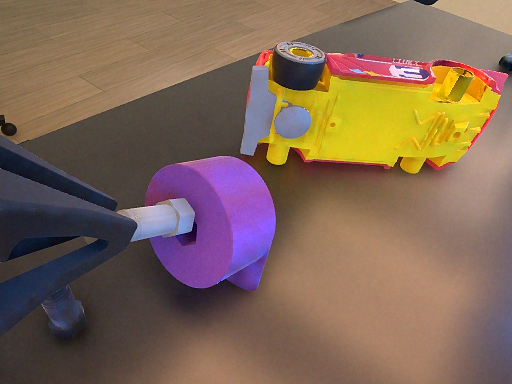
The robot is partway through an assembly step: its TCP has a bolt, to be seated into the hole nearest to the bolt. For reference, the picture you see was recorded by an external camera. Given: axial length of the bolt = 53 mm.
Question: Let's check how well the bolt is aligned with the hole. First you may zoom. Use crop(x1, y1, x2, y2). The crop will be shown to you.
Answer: crop(80, 160, 210, 290)
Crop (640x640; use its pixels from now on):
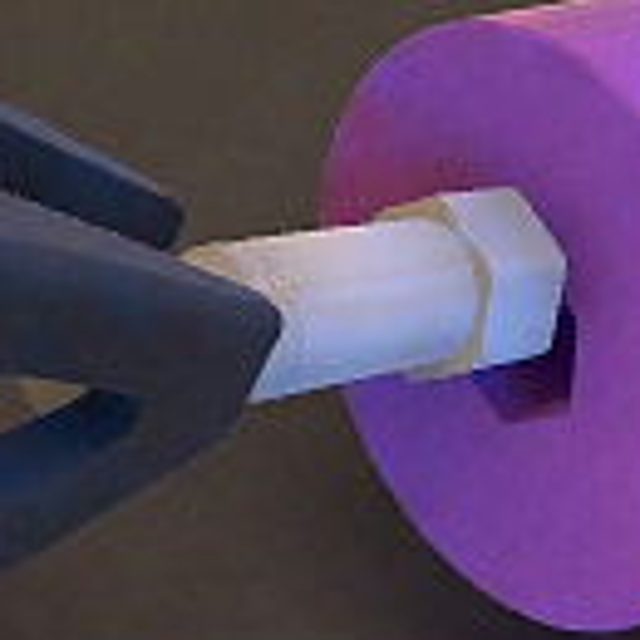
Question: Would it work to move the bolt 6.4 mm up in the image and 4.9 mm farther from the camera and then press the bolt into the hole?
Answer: Not yet. That move goes the wrong way. Swing the bolt's tail end 6 degrees down in the image and 7 degrees farther from the camera, pivoting on its leading end. Move the bolt 6.4 mm down in the image and 4.9 mm farther from the camera. Then push it straight in.
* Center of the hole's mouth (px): (510, 333)
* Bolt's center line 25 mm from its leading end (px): (317, 308)
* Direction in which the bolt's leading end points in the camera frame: [0.54, -0.07, 0.84]
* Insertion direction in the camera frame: [0.60, -0.19, 0.78]
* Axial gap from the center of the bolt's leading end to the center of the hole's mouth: 3.0 mm
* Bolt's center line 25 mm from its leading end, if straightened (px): (306, 339)
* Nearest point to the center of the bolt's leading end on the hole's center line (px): (490, 340)
